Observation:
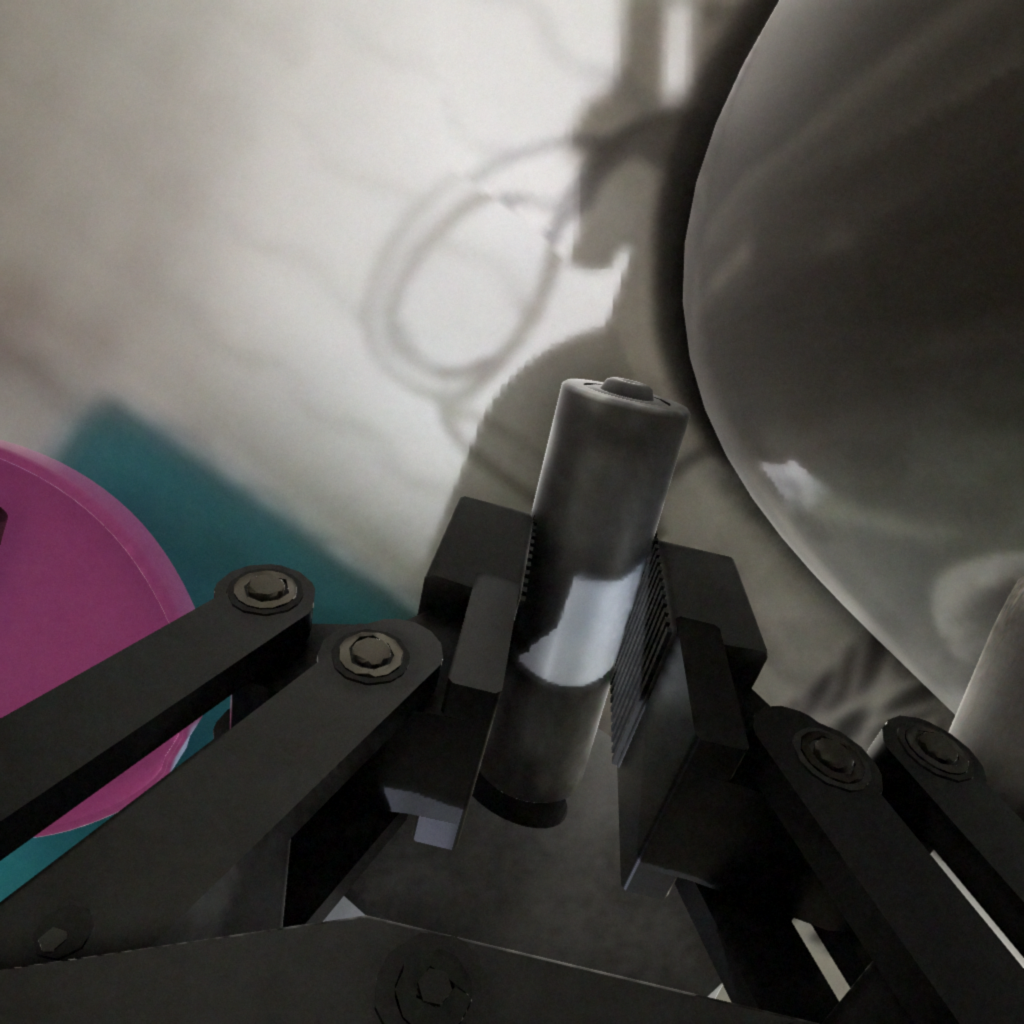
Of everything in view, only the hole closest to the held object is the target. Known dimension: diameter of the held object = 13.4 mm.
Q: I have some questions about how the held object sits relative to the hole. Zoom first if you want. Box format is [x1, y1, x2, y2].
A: [400, 390, 940, 930]
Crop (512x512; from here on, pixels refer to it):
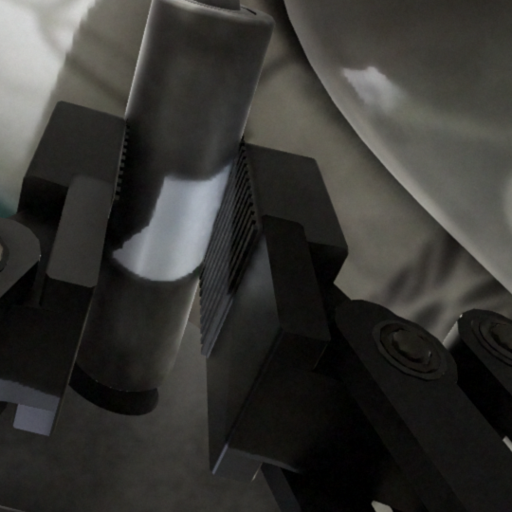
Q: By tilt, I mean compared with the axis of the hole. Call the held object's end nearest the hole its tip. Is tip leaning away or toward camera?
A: away
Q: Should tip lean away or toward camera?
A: toward
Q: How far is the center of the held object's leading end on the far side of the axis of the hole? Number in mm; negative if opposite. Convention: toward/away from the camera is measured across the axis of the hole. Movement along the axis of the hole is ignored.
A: 0.2
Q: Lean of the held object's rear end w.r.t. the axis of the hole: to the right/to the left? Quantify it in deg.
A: left, 8 degrees
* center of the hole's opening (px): (107, 375)
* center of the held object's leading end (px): (121, 356)
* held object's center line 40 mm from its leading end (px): (199, 62)
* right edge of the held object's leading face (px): (170, 375)
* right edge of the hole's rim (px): (158, 402)
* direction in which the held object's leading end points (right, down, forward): [-0.21, 0.93, 0.30]
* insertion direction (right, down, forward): [-0.38, 0.91, 0.17]
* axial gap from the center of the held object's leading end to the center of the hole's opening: 3.1 mm
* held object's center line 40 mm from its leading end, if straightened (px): (250, 73)
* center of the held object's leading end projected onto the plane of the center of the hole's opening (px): (111, 377)
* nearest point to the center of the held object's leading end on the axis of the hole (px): (116, 355)
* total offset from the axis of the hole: 0.6 mm
